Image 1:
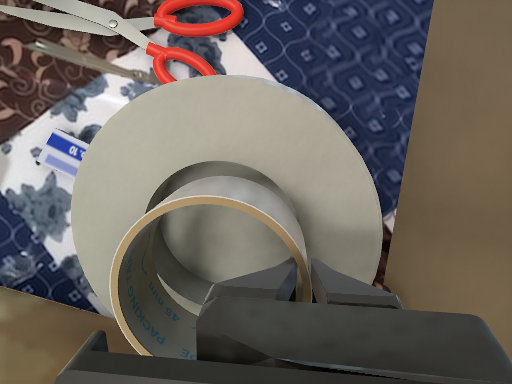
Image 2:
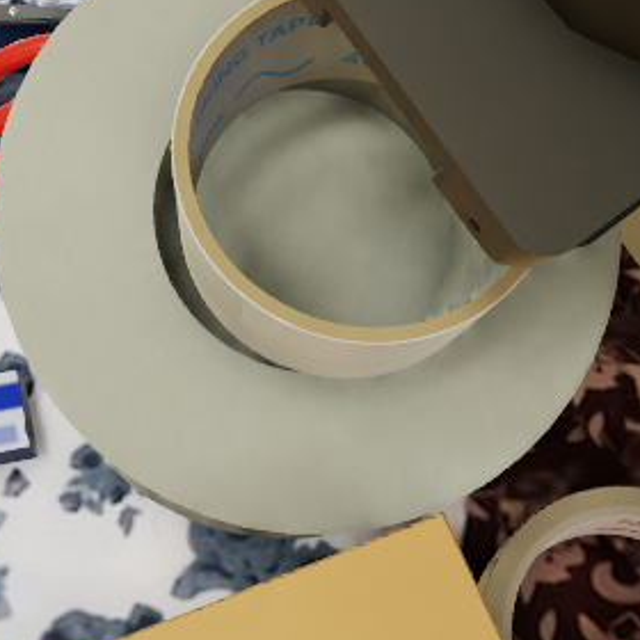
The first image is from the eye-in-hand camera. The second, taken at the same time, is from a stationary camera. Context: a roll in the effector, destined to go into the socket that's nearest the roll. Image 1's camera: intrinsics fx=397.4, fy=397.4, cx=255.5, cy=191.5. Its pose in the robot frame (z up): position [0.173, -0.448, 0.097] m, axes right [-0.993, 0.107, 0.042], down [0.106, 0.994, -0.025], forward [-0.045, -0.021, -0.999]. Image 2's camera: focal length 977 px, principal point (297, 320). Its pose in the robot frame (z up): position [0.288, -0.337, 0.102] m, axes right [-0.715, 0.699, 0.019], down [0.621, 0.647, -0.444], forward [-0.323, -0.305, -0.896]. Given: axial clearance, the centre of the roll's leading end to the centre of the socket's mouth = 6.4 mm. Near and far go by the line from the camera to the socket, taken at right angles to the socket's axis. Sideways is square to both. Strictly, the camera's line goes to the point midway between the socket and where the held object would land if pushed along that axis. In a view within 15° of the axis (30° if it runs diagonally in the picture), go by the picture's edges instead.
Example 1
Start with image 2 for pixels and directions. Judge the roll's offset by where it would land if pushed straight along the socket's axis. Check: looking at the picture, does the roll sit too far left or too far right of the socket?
Too far right
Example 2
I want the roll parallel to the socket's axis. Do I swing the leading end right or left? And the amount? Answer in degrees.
left, 4°
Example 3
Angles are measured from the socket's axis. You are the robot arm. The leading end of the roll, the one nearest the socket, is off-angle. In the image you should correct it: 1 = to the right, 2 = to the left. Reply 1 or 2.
2
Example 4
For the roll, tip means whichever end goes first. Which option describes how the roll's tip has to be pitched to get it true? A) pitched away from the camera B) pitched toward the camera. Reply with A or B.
A
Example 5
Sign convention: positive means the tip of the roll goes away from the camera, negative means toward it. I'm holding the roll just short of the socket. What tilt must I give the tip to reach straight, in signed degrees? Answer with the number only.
4
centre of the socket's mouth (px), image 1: (221, 239)
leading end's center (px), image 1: (224, 255)
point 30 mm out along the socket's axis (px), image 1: (209, 265)
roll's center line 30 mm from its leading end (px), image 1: (215, 279)
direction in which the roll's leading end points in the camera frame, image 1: [0.06, -0.21, 0.98]
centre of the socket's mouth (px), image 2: (317, 211)
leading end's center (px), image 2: (343, 217)
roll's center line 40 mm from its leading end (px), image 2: (366, 159)
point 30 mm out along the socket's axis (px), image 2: (333, 181)
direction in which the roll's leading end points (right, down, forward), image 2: [-0.08, 0.21, 0.97]
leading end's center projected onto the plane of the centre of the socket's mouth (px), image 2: (339, 222)
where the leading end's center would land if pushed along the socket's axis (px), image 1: (226, 249)
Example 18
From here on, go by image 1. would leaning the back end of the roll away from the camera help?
yes
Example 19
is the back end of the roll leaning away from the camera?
no
